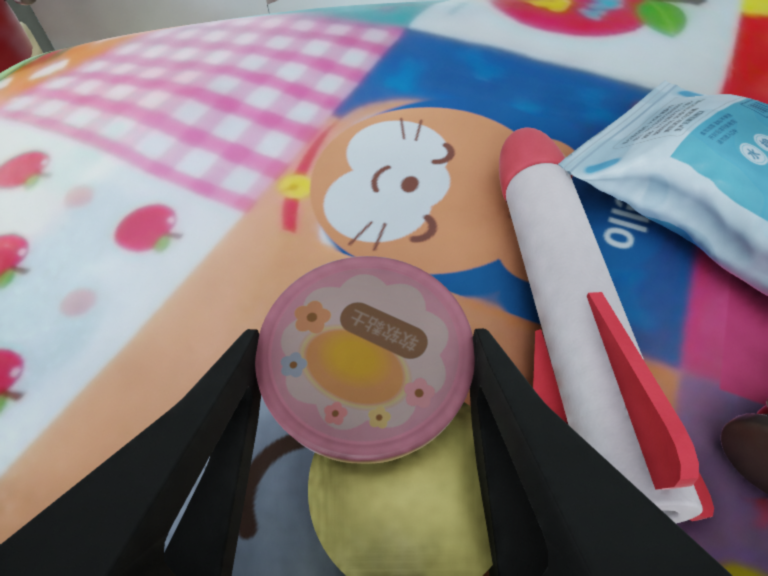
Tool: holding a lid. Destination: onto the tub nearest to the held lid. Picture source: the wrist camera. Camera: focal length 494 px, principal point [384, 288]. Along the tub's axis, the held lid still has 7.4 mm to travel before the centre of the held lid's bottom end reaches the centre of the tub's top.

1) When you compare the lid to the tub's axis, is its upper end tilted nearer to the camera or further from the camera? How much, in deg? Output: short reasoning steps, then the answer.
If it were straight, the lid would be seen about 30° from end-on
It's seen about 23° from end-on
Its upper end leans 30 - 23 = 7° nearer to the camera, so its leading end points further from the camera
Answer: nearer, 7 deg

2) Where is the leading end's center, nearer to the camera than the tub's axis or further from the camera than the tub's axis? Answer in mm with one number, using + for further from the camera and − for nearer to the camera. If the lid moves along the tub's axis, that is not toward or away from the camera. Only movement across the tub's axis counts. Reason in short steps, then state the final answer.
Leading end at [366, 357], tub at [411, 480]
Gap along the axis ≈ 7.4 mm
Pushed straight on, it lands at [367, 370]
Its miss has a component of 110.6 px further from the camera
Scale that way ≈ 3.54 px/mm
Offset = 110.6 / 3.54 = 31.2 mm
Answer: 31.2

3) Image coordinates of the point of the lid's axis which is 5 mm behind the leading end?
[365, 350]

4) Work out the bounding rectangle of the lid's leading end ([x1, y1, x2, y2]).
[263, 271, 469, 464]

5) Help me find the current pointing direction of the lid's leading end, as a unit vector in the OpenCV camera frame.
[0.01, 0.51, 0.86]

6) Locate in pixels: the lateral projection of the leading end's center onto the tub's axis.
[412, 470]

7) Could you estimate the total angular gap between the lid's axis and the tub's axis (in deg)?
7 deg
